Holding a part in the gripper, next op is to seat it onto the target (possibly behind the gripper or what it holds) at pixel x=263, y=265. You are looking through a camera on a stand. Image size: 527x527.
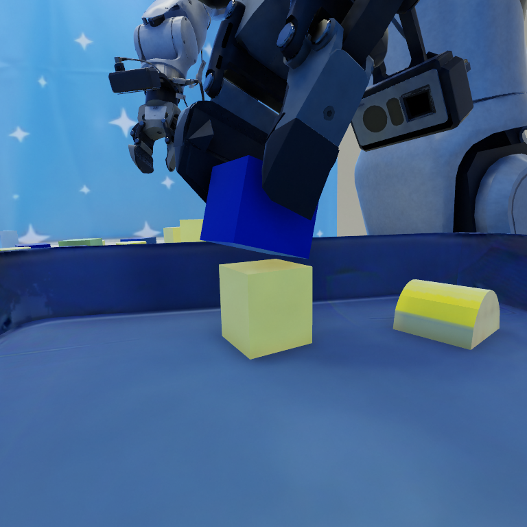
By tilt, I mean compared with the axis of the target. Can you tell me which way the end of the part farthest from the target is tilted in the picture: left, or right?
Right

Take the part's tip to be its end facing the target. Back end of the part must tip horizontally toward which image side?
Left

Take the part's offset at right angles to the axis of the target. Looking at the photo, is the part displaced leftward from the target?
Yes

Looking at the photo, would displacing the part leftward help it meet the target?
No

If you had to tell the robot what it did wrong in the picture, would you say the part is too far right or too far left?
I'd say it's too far left.

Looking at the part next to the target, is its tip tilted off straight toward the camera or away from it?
Its tip is tilted off toward the camera.

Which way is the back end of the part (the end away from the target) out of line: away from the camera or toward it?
Away from the camera
